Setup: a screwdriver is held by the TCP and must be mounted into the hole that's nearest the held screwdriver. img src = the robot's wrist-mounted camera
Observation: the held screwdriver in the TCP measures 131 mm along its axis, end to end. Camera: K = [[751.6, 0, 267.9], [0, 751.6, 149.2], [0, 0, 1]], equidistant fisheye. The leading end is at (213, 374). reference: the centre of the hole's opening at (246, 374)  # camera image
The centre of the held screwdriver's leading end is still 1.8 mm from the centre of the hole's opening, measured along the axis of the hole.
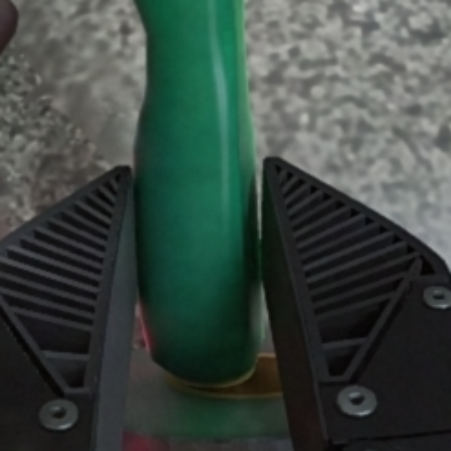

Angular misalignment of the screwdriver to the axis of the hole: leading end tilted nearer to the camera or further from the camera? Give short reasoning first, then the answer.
If it were straight, the screwdriver would be seen about 72° from end-on
It's seen about 59° from end-on
Its back end leans 72 - 59 = 13° nearer to the camera, so its leading end points further from the camera
Answer: further
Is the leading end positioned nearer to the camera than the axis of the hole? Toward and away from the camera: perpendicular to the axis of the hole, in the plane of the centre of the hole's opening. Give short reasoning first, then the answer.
Leading end at (213, 374), hole at (246, 374)
Gap along the axis ≈ 1.8 mm
Pushed straight in, it lands at (213, 382)
Its miss has a component of 6.4 px nearer to the camera
Scale that way ≈ 1.45 px/mm
Offset = 6.4 / 1.45 = 4.4 mm
Answer: yes
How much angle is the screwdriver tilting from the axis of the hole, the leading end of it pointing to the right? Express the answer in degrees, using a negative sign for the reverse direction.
0
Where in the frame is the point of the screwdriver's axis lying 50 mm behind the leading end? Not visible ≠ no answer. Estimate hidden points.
(196, 145)
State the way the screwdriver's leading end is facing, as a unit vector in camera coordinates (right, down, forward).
[0.04, 0.97, 0.25]
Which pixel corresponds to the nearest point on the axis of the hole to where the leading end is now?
(245, 366)
